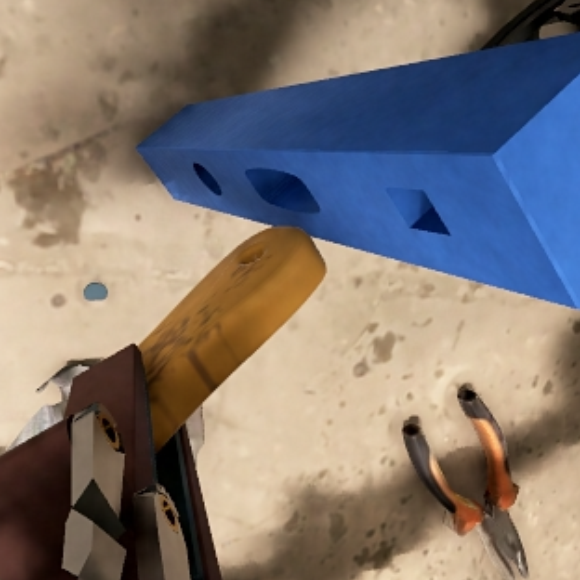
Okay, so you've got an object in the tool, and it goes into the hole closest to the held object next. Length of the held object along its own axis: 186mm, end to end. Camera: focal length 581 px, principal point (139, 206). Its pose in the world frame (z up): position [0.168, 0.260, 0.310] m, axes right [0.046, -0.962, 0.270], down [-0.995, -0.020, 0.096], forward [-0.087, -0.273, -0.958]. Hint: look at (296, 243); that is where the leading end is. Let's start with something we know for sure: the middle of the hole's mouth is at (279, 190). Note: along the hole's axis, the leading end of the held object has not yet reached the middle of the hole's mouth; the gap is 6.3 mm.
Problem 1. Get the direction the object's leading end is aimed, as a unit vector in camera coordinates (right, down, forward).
[0.70, -0.58, 0.42]
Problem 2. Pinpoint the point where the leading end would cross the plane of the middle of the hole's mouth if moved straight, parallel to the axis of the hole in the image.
(309, 230)
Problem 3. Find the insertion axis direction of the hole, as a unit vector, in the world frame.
[0.65, -0.76, 0.00]
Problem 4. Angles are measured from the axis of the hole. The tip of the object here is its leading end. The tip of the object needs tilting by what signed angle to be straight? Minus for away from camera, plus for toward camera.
+16°
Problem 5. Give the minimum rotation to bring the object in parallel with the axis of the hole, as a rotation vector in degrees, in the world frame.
[-12, -10, 5]
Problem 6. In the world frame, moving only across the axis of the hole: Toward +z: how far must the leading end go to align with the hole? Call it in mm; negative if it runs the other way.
-1
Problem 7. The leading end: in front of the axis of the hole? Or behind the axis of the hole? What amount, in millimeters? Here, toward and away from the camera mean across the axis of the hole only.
6 mm behind
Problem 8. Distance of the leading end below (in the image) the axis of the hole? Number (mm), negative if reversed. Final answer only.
16
